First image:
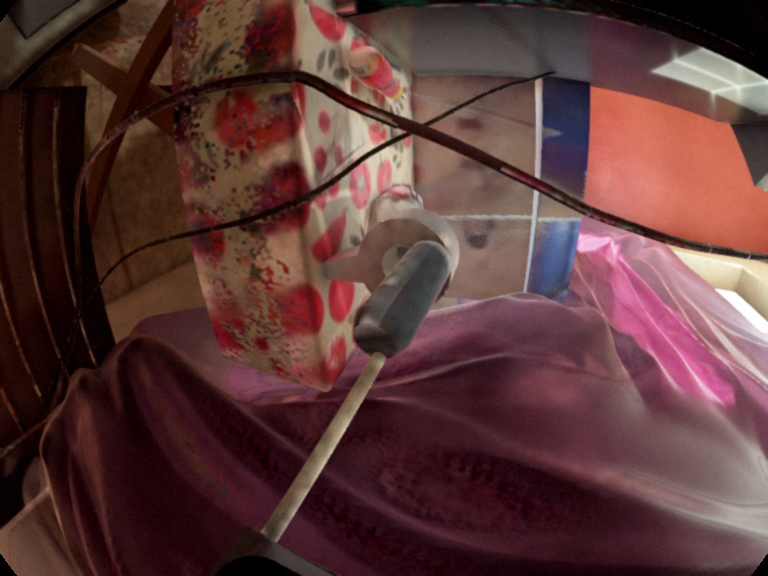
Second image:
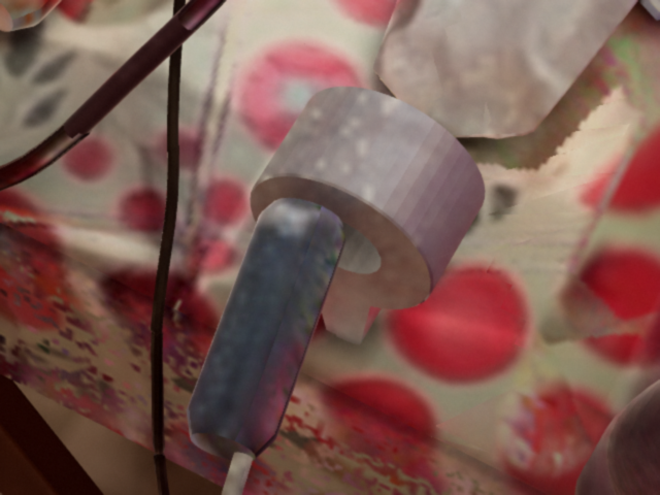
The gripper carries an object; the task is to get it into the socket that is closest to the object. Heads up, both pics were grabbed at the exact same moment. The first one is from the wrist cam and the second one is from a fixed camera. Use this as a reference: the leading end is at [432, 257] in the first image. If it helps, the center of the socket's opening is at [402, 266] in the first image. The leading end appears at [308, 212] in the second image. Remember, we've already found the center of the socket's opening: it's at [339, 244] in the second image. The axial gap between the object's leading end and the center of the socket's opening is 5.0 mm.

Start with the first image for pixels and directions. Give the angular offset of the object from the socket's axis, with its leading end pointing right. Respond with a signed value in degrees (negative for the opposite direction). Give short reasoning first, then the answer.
Leading end at [432, 257]
50 mm back along its center line: [391, 321]
If it were straight, that would be at [404, 299]
The difference has a component of 13.0 px left
At about 2.73 px/mm, that's 13.0 / 2.73 = 4.8 mm
Its back end leans asin(4.8 / 50) = 6° that way, so its leading end points right
So: 6

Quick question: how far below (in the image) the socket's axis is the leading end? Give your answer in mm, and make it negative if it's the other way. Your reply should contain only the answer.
-8.7

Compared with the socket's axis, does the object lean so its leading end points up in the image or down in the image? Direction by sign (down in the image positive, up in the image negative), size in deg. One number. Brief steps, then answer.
Leading end at [432, 257]
50 mm back along its center line: [391, 321]
If it were straight, that would be at [404, 299]
The difference has a component of 24.9 px down in the image
At about 2.5 px/mm, that's 24.9 / 2.5 = 10.0 mm
Its back end leans asin(10.0 / 50) = 12° that way, so its leading end points up in the image
So: -12

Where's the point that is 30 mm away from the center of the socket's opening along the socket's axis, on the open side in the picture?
[383, 288]

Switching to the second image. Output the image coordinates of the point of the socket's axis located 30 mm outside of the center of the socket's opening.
[282, 337]

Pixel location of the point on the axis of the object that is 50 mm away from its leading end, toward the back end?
[245, 397]

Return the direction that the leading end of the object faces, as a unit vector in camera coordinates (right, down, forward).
[0.29, -0.88, 0.38]

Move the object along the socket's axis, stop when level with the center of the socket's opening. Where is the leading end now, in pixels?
[318, 197]

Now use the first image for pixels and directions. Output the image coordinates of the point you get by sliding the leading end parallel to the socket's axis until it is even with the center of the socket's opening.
[434, 254]

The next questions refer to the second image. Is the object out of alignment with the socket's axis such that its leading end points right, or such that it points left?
left

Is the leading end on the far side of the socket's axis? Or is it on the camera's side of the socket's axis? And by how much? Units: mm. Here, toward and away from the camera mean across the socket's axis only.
camera's side, 15.4 mm
